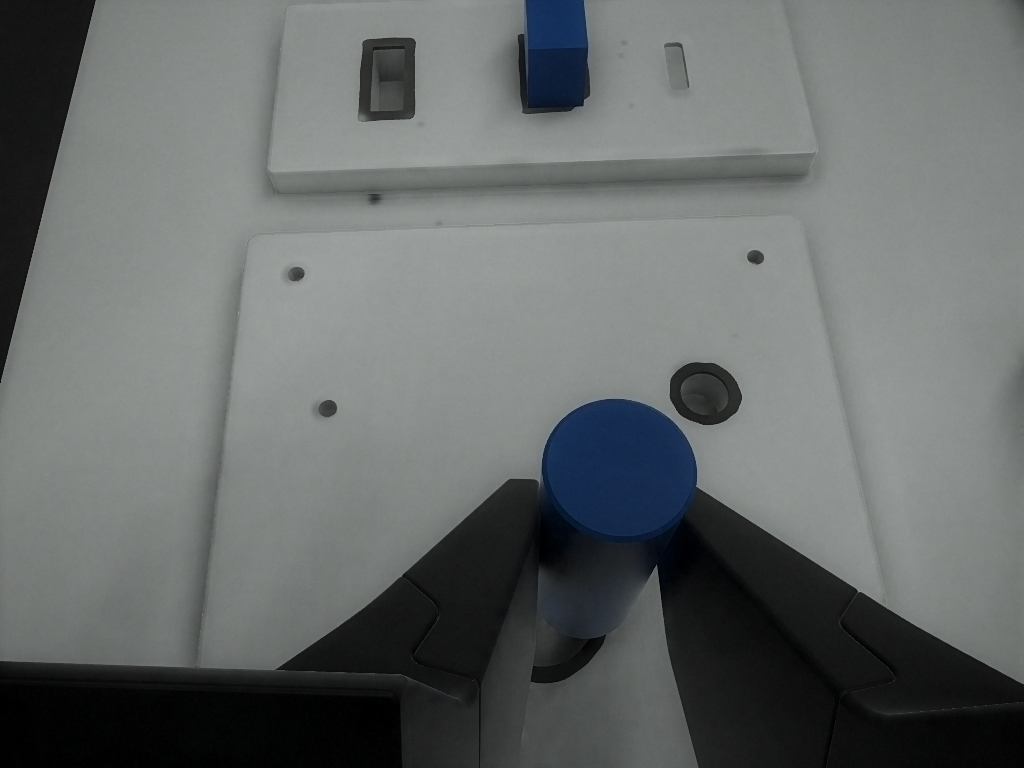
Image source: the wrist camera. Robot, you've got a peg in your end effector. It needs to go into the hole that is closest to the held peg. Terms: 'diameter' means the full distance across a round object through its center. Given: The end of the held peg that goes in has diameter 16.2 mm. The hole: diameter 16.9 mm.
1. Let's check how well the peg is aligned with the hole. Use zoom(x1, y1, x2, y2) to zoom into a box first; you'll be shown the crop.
zoom(450, 430, 780, 760)
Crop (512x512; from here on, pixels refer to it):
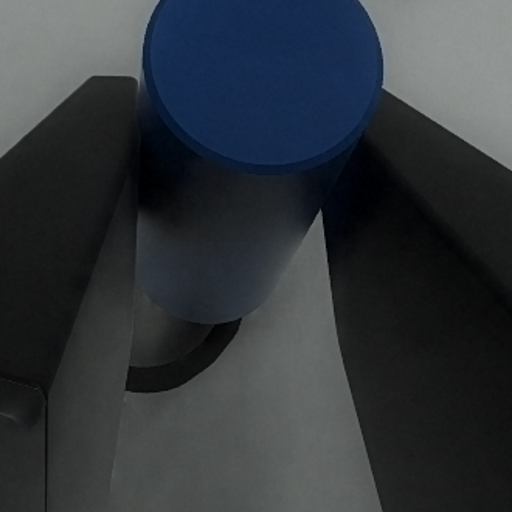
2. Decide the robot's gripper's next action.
Move the peg 6.3 mm to the left and 2.5 mm toward the bottom of the picture. Then slide it straight in.
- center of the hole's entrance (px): [142, 281]
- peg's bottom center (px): [206, 242]
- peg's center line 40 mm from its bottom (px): [247, 104]
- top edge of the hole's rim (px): [141, 200]
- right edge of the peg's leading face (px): [287, 242]
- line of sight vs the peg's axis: 14.9°
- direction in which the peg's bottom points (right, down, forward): [0.00, 0.46, 0.89]
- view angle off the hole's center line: 10.7°
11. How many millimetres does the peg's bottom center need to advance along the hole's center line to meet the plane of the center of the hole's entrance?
Can't tell exactly from nearly end-on: roughly 2 to 18 mm. A look from the side would help.
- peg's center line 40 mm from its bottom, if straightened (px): [240, 122]
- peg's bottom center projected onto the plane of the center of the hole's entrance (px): [202, 257]
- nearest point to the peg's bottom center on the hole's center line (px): [143, 267]
